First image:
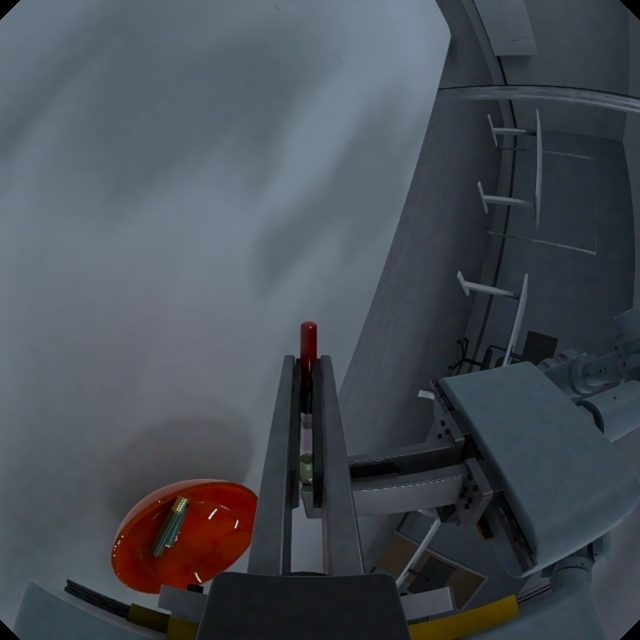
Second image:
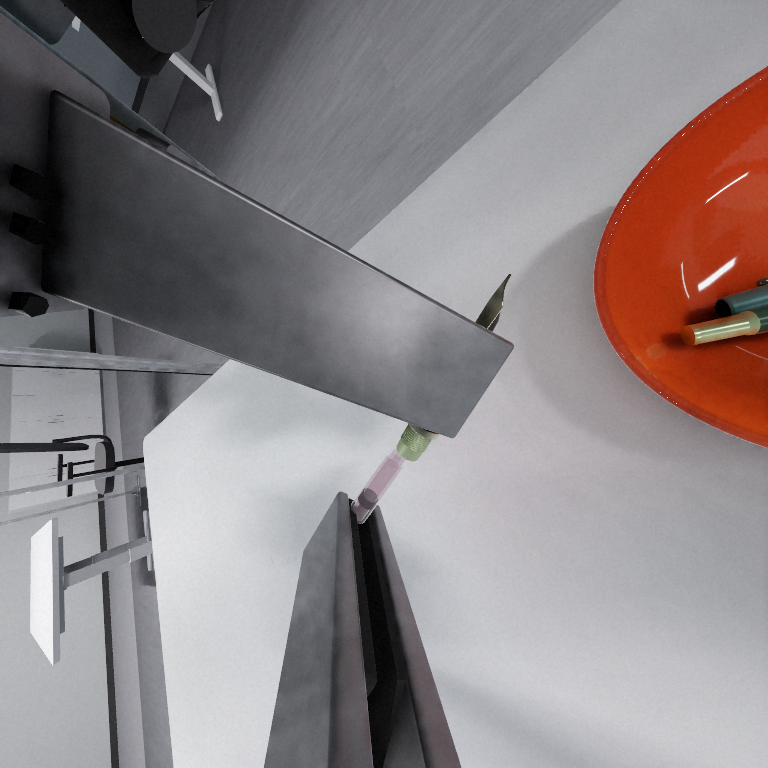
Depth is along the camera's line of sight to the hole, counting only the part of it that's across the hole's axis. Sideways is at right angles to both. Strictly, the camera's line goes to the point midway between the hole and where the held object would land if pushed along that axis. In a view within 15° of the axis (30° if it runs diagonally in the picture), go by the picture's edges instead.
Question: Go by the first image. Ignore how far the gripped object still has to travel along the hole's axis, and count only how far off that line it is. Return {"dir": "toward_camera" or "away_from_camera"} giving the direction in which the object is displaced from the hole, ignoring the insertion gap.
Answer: {"dir": "away_from_camera"}
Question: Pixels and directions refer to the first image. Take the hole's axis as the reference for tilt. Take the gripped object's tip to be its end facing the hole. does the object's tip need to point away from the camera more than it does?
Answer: no
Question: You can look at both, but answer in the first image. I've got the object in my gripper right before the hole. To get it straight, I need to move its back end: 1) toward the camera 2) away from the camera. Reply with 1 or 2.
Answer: 2
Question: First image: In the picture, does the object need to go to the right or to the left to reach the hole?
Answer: It needs to go to the left.
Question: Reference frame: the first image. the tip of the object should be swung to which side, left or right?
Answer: right
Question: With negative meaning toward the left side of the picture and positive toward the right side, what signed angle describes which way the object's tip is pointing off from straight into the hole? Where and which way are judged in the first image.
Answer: -5°
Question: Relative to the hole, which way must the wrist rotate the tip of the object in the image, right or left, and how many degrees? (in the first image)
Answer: Right, 5 degrees
